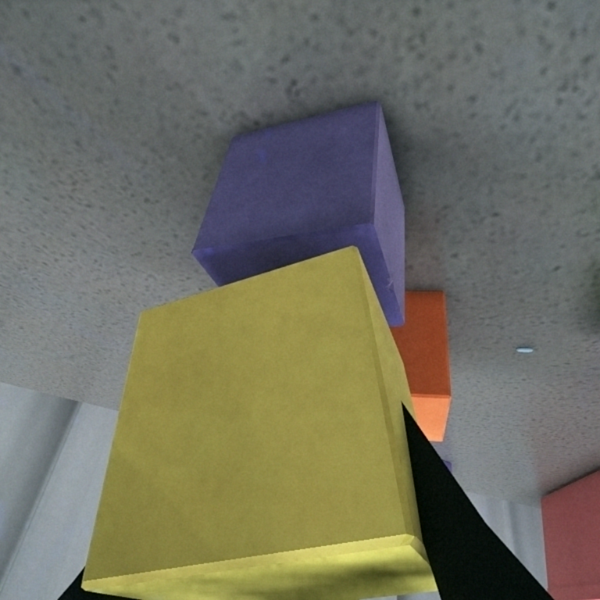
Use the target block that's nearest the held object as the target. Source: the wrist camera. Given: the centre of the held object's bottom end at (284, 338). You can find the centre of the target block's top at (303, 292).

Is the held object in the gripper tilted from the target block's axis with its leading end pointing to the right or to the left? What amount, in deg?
left, 10°
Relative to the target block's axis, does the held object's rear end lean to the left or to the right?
right
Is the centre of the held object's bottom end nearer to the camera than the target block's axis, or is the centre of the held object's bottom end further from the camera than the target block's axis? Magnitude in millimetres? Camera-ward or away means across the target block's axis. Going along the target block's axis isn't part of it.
nearer, 5.3 mm
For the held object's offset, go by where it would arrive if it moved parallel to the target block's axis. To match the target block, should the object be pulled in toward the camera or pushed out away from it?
Pushed out
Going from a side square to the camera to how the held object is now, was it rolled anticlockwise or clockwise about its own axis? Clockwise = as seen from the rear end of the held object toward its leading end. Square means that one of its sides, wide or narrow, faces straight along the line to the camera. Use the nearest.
anticlockwise
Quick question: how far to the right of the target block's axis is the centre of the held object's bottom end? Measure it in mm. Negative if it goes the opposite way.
-3.3
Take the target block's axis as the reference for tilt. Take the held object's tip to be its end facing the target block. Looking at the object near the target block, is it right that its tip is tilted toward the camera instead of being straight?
No
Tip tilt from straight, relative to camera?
6° away from the camera.
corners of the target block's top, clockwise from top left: (188, 252), (373, 224), (405, 327), (256, 338)
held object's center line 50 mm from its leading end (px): (292, 535)
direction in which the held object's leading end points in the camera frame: [-0.06, -0.77, 0.64]
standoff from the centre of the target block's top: 20.3 mm
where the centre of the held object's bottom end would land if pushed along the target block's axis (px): (294, 280)
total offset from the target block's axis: 6.2 mm
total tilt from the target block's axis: 12°
